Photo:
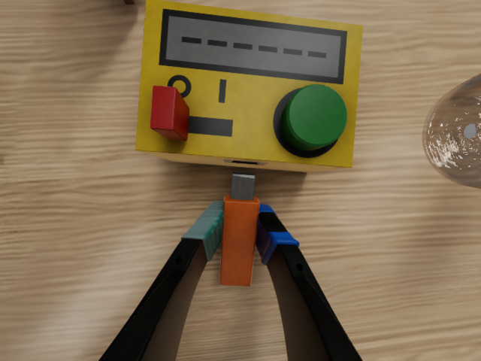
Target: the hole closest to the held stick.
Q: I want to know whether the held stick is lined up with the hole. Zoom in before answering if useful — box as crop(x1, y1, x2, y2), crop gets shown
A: crop(180, 130, 320, 270)
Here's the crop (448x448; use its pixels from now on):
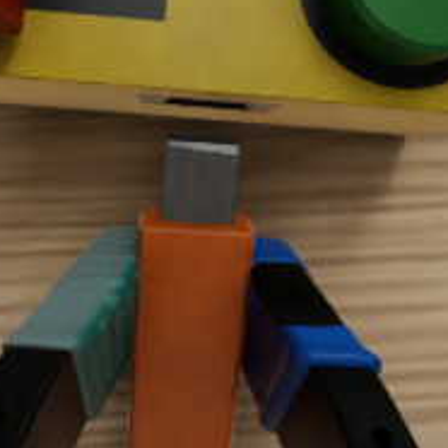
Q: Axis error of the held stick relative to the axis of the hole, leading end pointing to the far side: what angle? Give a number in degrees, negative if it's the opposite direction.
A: -14
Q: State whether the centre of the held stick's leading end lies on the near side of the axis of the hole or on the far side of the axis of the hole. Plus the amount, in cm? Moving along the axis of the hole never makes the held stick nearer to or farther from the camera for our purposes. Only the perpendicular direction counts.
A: Can't tell exactly from this view: probably between 1.50 cm to the near side and 0.00 cm. I'd look again from closer, or from another side.
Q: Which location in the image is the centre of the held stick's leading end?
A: (202,139)
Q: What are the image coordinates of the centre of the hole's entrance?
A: (206,103)
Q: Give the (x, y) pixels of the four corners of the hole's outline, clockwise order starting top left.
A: (165,98), (251,104), (244,109), (165,103)
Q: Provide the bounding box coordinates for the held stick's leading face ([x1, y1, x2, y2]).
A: [164, 133, 241, 145]
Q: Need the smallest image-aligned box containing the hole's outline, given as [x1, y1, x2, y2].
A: [165, 98, 251, 109]
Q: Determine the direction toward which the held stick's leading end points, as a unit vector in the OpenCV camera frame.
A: [0.07, -0.96, -0.25]
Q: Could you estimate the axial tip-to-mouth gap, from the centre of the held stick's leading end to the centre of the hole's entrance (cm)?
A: 0.64
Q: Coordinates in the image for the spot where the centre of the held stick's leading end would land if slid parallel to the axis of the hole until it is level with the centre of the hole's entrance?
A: (205,100)
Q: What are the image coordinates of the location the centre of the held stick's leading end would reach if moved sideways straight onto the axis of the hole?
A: (204,140)
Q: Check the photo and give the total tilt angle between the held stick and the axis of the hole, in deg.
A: 14
